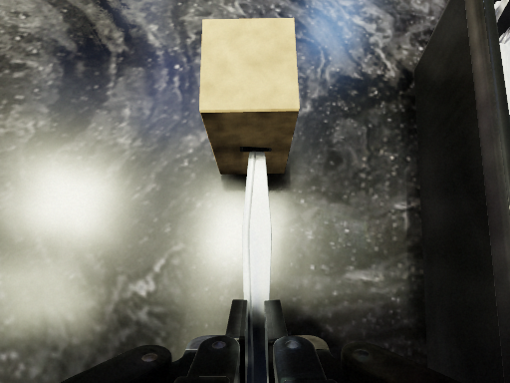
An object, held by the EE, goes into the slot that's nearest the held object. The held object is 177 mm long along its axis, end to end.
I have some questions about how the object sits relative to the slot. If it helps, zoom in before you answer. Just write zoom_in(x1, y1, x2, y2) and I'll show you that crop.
zoom_in(220, 130, 330, 240)
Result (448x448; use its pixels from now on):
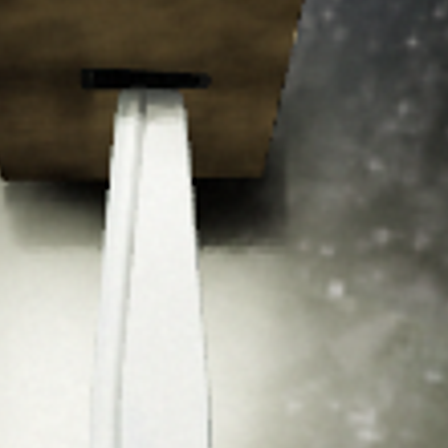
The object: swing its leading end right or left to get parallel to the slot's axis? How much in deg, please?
left, 1°
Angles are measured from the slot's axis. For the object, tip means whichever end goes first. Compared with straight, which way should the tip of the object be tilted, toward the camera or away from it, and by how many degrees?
Away from the camera, 9°
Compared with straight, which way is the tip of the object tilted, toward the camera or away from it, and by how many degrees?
Toward the camera, 9°
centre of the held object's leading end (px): [151, 88]
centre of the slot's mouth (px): [145, 78]
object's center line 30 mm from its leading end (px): [149, 361]
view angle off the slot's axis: 66°
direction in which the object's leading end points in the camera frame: [0.01, -0.99, 0.13]
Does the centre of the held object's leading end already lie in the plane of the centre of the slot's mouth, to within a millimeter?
yes
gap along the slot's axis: 0.8 mm
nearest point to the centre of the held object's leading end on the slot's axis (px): [145, 86]
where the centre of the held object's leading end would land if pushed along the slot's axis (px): [151, 81]
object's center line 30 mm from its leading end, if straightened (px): [156, 355]
